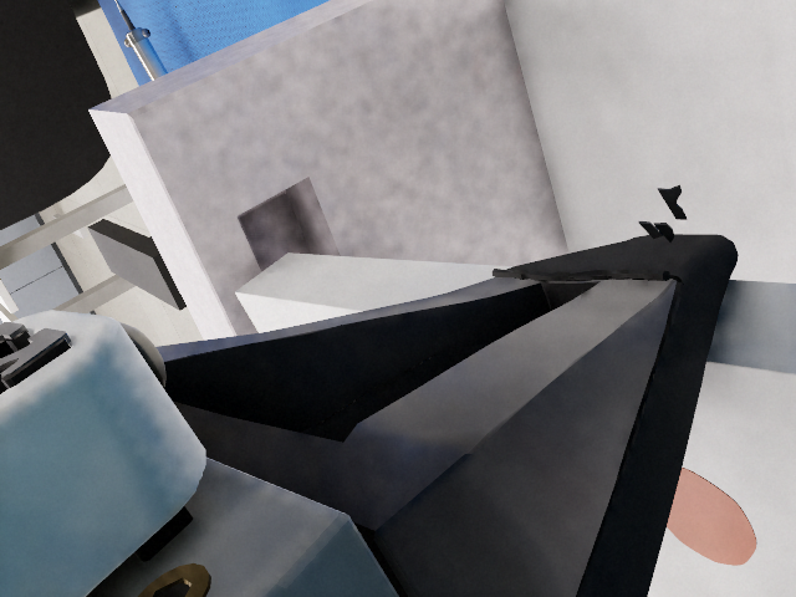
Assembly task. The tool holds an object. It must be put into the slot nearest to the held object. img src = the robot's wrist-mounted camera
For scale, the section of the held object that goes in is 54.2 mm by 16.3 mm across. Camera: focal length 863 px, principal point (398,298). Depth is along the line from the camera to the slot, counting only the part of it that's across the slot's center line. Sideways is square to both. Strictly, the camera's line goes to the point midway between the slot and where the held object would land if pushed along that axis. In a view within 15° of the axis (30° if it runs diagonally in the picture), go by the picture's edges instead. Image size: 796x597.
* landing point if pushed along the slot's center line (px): (300,357)
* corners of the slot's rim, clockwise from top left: (236,216), (309,176), (387,374), (326,417)
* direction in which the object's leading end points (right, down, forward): [-0.60, -0.07, 0.79]
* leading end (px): (315,365)
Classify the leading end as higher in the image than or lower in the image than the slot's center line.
lower
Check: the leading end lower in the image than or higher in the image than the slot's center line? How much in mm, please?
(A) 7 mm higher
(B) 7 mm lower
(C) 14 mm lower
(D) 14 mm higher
C
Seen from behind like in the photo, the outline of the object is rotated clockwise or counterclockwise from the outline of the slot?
counterclockwise
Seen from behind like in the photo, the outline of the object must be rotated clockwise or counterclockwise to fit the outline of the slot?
clockwise
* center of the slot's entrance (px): (318,301)
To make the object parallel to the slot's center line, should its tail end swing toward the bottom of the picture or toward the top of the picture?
down
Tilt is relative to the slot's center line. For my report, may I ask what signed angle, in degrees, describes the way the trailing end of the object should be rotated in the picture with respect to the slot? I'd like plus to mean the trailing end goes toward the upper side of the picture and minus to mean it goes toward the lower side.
-7.7°
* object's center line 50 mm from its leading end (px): (451,400)
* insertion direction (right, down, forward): [-0.57, -0.21, 0.80]
